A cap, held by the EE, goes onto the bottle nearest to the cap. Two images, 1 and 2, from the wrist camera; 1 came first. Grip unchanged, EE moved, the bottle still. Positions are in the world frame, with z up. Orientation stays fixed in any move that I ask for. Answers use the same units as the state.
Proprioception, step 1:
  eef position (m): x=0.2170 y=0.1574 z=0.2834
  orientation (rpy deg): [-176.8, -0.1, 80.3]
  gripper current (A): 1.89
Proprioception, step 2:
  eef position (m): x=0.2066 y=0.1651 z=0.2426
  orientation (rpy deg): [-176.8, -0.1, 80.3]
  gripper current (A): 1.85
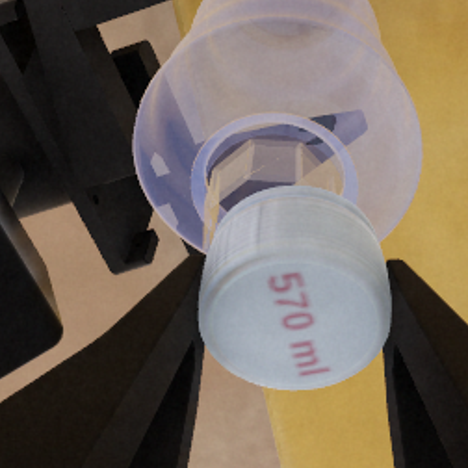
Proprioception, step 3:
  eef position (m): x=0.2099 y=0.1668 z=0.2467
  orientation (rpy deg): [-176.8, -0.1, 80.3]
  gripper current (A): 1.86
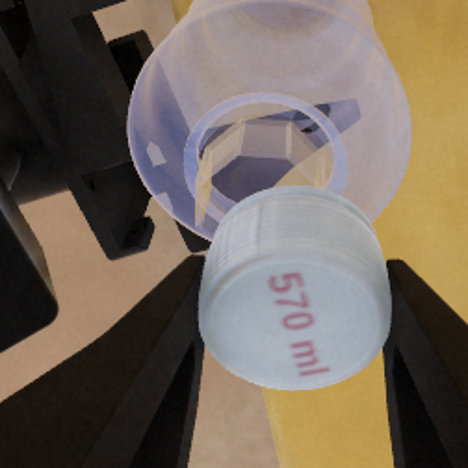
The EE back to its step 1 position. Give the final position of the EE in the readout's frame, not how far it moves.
x=0.2170 y=0.1574 z=0.2834

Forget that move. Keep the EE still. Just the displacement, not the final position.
x=0.0000 y=0.0000 z=0.0000
